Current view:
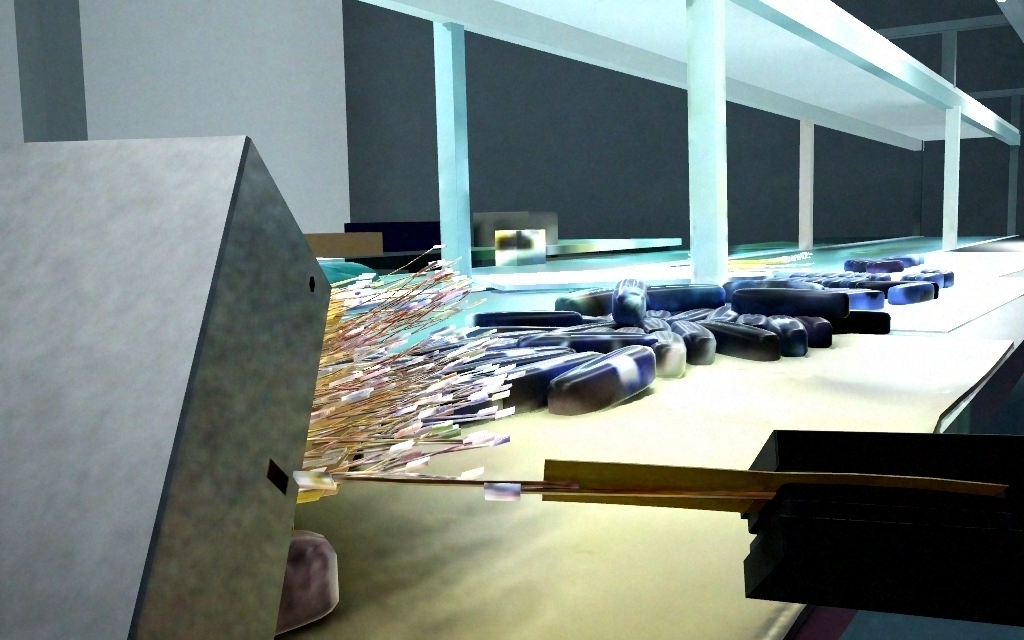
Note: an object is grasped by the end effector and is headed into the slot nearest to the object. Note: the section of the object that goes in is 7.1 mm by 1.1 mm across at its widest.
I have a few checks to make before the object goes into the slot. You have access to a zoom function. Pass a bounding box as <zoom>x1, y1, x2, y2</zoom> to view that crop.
<zoom>220, 330, 480, 590</zoom>
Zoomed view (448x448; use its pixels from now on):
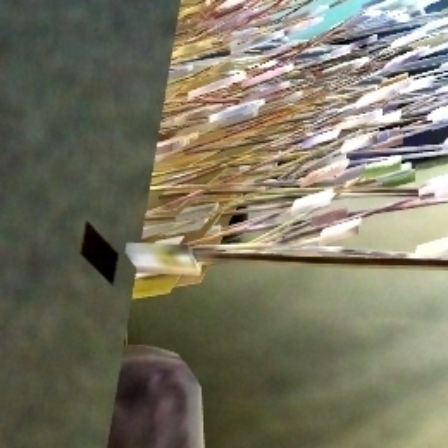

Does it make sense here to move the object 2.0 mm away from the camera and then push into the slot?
Not yet. That move goes the wrong way. Tilt the object's tail end 5° towards the camera, pivoting on its leading end. Move the object 2.0 mm towards the camera. Then push it straight in.
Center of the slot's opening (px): [100, 253]
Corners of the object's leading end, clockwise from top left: [125, 242], [141, 263], [140, 273], [123, 252]
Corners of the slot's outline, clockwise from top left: [87, 222], [117, 254], [112, 284], [81, 253]
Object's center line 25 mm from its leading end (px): [382, 267]
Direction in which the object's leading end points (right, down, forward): [-1.00, -0.03, 0.05]
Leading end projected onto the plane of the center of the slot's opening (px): [107, 257]
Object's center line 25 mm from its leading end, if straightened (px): [379, 261]
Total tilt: 5°
